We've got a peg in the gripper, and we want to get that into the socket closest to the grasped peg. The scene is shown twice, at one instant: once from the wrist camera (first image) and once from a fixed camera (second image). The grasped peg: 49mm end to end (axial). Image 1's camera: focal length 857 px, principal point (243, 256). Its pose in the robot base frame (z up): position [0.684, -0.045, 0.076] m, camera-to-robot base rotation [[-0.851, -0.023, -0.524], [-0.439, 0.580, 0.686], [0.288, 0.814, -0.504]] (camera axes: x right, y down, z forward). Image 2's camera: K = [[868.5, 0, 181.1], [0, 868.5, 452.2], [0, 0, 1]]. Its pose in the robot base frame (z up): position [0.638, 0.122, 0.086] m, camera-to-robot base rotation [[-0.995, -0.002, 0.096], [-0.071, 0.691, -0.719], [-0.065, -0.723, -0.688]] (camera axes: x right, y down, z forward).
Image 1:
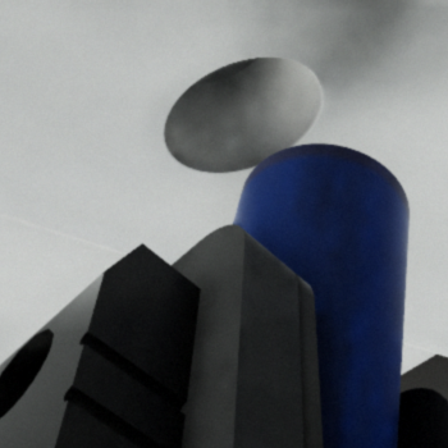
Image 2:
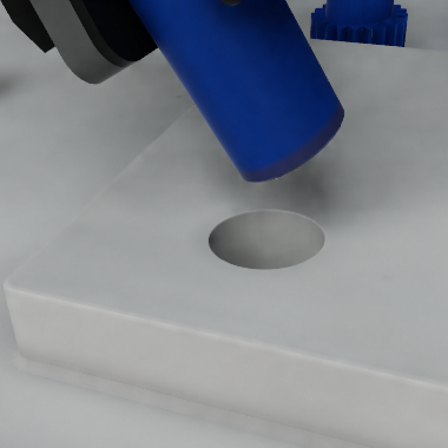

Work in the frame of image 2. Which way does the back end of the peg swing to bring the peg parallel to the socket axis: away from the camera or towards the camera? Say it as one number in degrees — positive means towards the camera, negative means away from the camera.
0

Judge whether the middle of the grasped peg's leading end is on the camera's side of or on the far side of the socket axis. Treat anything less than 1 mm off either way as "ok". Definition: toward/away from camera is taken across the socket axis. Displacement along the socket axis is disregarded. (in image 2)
Far side

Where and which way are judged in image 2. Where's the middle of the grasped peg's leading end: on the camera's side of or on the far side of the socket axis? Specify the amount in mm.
Far side, 2 mm

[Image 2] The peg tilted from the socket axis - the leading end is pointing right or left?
Right
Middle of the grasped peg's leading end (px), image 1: (324, 209)
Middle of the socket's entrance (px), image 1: (244, 119)
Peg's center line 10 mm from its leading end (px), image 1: (312, 282)
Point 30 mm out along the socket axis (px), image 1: (346, 377)
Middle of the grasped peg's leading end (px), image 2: (292, 145)
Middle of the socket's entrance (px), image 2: (266, 237)
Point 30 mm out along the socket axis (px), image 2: (267, 19)
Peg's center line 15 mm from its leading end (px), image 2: (236, 49)
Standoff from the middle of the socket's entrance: 13 mm
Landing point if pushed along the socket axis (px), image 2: (290, 230)
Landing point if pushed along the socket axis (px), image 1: (282, 110)

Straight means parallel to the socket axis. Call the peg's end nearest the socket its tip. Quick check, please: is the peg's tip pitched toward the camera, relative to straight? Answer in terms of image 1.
No

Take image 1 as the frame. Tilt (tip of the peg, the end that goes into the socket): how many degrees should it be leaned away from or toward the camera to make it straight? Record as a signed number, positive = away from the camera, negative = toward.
-22°
